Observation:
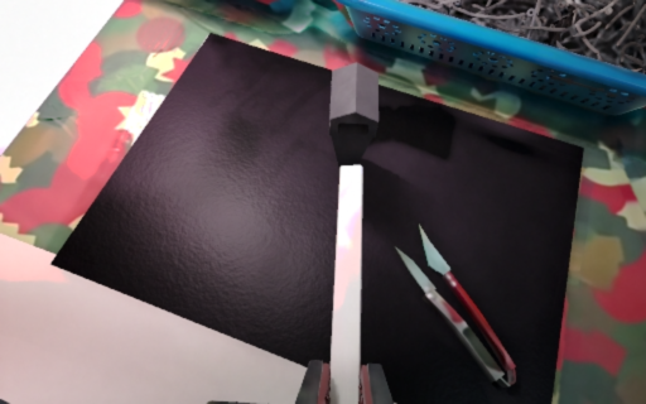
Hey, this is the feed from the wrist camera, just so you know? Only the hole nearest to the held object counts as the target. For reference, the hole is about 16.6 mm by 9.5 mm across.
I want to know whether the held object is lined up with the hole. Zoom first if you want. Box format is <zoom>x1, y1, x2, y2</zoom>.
<zoom>230, 80, 410, 260</zoom>
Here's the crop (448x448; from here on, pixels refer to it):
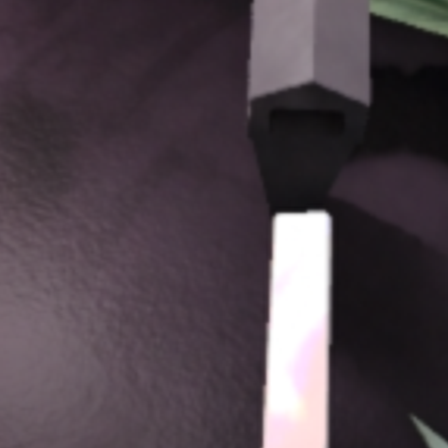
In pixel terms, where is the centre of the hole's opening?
(306, 122)
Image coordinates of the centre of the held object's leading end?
(302, 217)
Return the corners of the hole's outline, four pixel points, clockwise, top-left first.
(269, 107), (347, 111), (342, 136), (267, 132)
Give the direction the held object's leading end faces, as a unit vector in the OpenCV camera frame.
[0.06, -0.82, 0.57]
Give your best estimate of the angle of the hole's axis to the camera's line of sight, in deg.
55°
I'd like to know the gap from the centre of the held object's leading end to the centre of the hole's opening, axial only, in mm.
21 mm
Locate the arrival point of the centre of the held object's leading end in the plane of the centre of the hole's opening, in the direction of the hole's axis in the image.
(304, 135)
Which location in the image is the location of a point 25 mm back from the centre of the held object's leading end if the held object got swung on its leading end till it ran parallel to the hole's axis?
(300, 325)
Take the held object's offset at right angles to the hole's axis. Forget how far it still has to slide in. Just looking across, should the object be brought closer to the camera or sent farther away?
closer
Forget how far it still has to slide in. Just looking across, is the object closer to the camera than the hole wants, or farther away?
farther away
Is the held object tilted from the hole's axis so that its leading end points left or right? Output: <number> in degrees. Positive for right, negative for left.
0
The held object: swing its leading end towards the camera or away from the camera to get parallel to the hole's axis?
Towards
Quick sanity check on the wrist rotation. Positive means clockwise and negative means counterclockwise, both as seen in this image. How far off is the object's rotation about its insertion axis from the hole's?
-9°
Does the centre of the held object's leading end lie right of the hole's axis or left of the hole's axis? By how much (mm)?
0 mm
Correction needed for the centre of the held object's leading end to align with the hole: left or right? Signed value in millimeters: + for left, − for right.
0
